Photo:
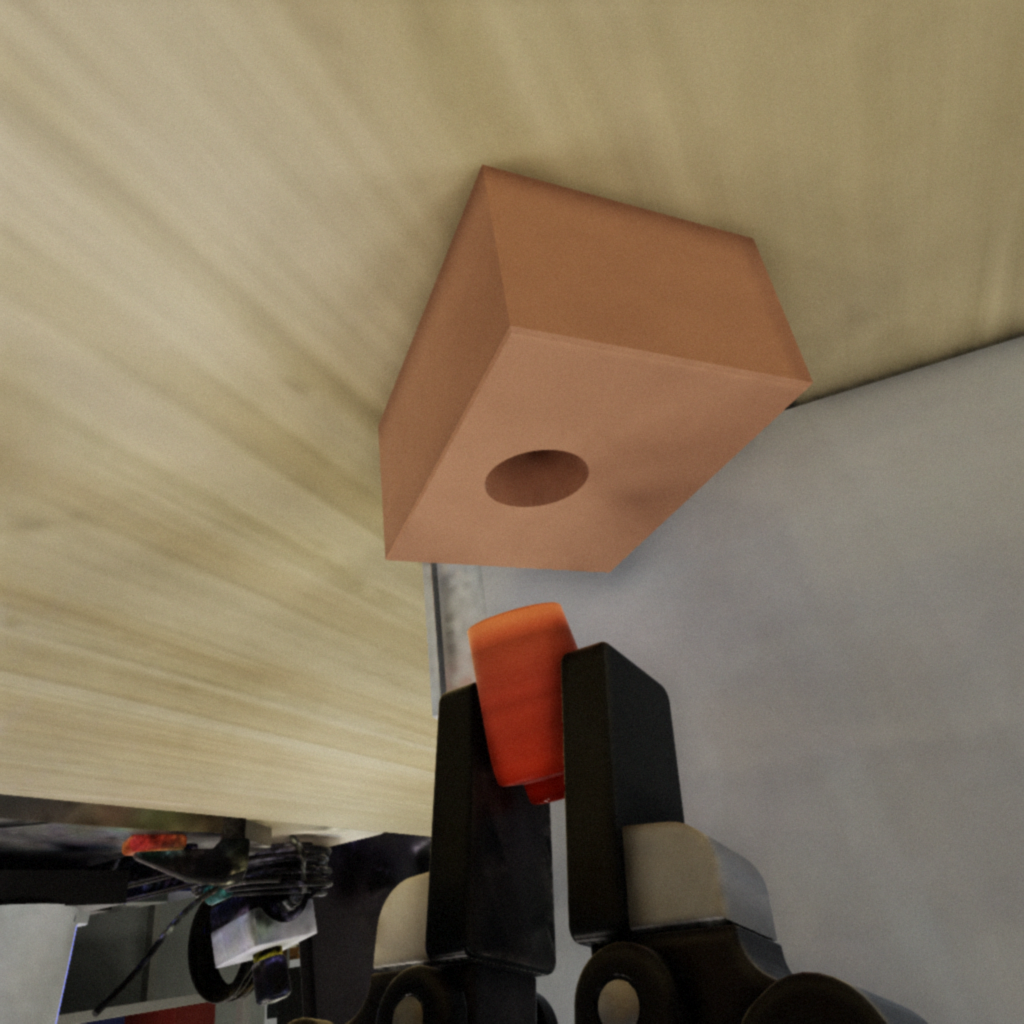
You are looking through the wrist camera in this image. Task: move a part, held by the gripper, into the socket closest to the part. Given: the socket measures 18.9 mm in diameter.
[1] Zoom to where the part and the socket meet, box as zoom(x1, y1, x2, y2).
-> zoom(210, 250, 820, 860)
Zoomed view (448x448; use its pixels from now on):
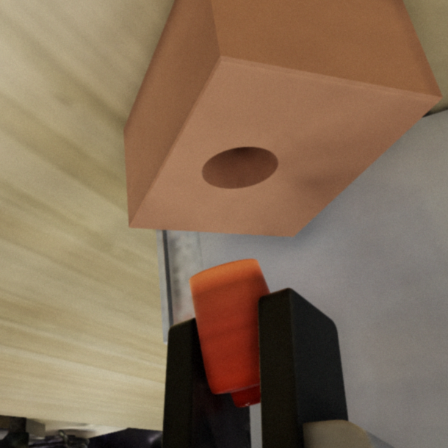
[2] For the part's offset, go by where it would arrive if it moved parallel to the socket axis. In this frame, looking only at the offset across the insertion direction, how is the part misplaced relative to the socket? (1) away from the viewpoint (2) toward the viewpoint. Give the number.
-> 2
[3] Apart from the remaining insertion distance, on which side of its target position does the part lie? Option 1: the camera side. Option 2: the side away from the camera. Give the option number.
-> 1
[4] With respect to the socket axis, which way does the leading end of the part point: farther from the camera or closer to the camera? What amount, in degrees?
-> closer, 13°
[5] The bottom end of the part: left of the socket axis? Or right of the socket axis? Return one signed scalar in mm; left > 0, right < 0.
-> 7.5
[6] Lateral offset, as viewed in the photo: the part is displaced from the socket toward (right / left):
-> Left
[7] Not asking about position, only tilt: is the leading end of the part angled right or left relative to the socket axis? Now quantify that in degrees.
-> left, 7°
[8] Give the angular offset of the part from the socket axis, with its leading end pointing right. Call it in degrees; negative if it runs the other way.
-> -7
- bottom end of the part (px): (223, 269)
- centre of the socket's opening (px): (240, 168)
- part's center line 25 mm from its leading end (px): (256, 385)
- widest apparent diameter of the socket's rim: 77 px
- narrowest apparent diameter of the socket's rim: 40 px
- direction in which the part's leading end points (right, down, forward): [-0.27, -0.92, 0.28]
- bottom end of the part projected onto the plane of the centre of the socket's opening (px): (208, 168)
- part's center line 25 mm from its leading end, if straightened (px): (239, 387)
